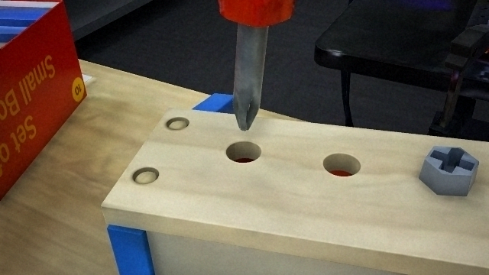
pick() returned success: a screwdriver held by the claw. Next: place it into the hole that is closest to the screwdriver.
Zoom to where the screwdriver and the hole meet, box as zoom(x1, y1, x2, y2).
zoom(200, 60, 330, 190)
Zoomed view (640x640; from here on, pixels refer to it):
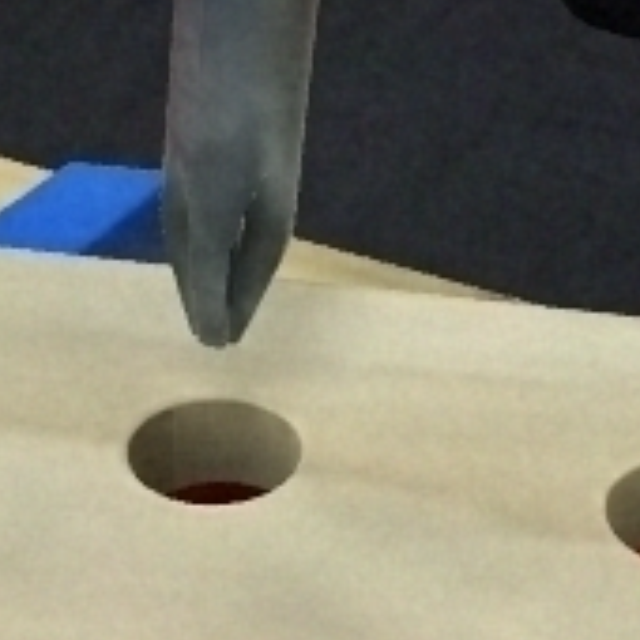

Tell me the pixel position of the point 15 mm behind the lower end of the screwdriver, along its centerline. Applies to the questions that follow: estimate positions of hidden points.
(229, 188)

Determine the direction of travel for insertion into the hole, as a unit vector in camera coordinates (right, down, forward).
[0.03, 0.81, 0.58]

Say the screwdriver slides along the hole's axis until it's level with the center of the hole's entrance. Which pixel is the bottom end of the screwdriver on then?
(222, 467)

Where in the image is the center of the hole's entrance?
(214, 448)

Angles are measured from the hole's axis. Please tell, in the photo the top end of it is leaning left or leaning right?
right

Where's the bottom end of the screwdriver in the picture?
(217, 334)

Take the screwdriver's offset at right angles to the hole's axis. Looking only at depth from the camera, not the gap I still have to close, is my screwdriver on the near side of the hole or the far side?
It's on the near side.

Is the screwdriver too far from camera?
No

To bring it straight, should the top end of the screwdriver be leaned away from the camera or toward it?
Lean it 8 degrees away from the camera.

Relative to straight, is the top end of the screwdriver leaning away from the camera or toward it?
It leans 8 degrees toward the camera.

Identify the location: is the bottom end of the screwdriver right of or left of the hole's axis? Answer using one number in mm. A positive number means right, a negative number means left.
0.6

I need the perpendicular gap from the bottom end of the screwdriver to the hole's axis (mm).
2.6

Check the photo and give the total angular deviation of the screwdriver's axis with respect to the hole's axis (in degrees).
9
